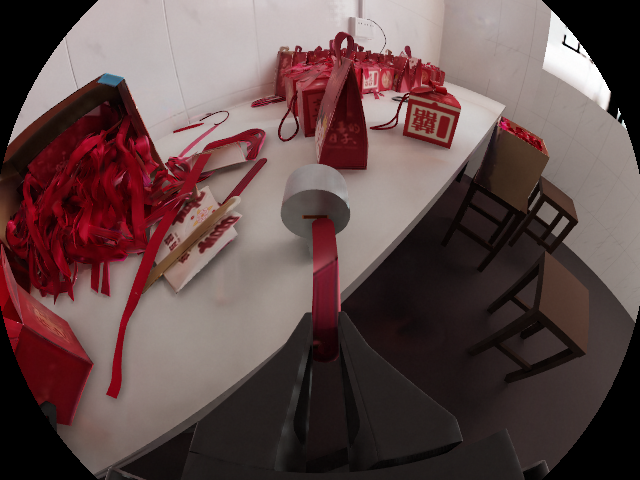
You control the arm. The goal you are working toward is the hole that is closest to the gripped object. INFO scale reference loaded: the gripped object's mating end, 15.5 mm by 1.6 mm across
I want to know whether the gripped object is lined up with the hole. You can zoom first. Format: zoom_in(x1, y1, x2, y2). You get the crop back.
zoom_in(290, 210, 390, 310)
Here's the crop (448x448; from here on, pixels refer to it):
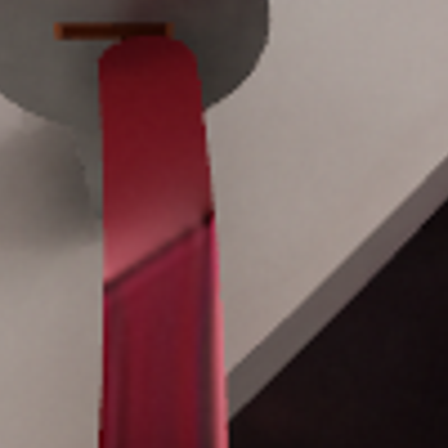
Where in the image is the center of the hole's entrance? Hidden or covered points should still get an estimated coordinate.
[113, 31]
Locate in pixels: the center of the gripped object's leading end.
[148, 39]
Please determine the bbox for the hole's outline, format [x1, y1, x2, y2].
[59, 23, 167, 38]
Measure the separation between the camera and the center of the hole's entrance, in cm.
16.1 cm
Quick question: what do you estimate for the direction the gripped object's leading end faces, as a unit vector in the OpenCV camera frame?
[0.00, -0.77, 0.64]
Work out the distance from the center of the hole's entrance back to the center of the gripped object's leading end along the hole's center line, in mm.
2.2 mm
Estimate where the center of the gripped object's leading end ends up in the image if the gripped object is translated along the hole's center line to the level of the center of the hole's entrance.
[148, 29]
